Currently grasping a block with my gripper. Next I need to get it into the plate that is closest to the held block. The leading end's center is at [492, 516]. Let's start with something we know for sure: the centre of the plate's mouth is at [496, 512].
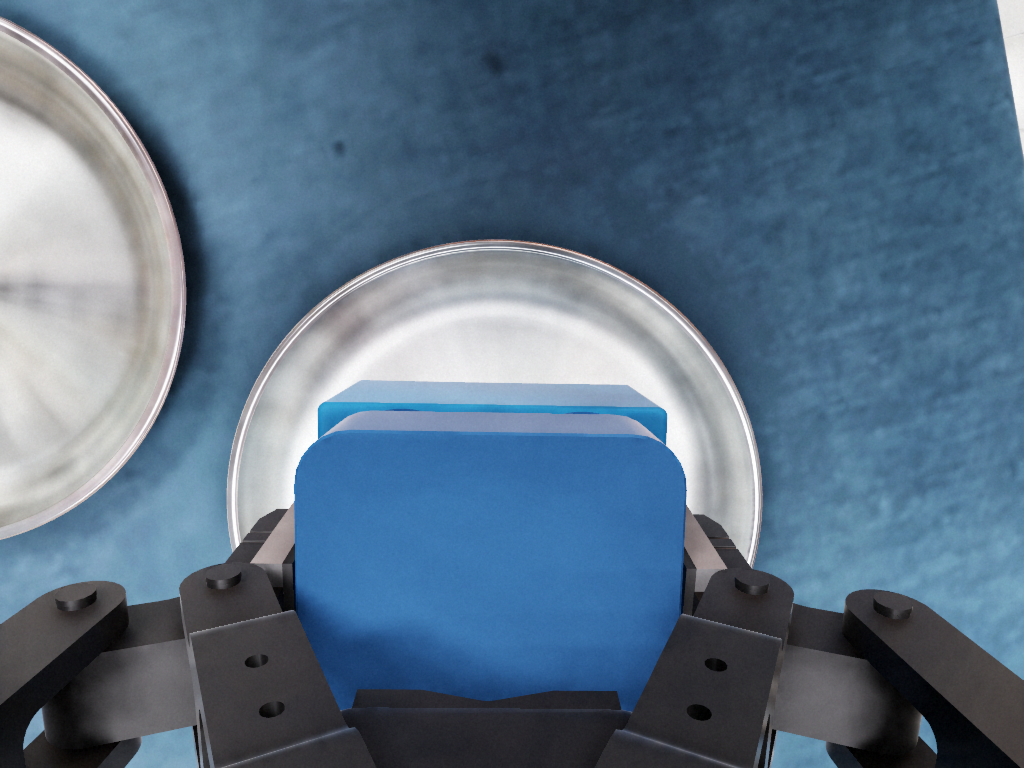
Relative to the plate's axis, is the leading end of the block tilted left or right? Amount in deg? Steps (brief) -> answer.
Leading end at [492, 516]
50 mm back along its center line: [489, 607]
If it were straight, that would be at [487, 611]
The difference has a component of 1.9 px right
At about 6.16 px/mm, that's 1.9 / 6.16 = 0.3 mm
Its tail end leans asin(0.3 / 50) = 0° that way
So: 0°
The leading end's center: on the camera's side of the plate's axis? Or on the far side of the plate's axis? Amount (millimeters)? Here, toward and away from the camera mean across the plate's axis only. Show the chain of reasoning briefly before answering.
Leading end at [492, 516], plate at [496, 512]
Gap along the axis ≈ 22.3 mm
Pushed straight in, it lands at [493, 490]
Its miss has a component of 21.7 px towards the camera
Scale that way ≈ 3.73 px/mm
Offset = 21.7 / 3.73 = 5.8 mm
So: camera's side, 5.8 mm
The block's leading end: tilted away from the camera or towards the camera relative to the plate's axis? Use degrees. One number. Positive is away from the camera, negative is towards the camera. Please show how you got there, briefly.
If it were straight, the block would be seen about 18° from end-on
It's seen about 17° from end-on
Its tail end leans 18 - 17 = 1° towards the camera, so its leading end points away from the camera
So: +1
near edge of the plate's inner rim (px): [506, 252]
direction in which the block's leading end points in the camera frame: [-0.02, -0.12, 0.99]
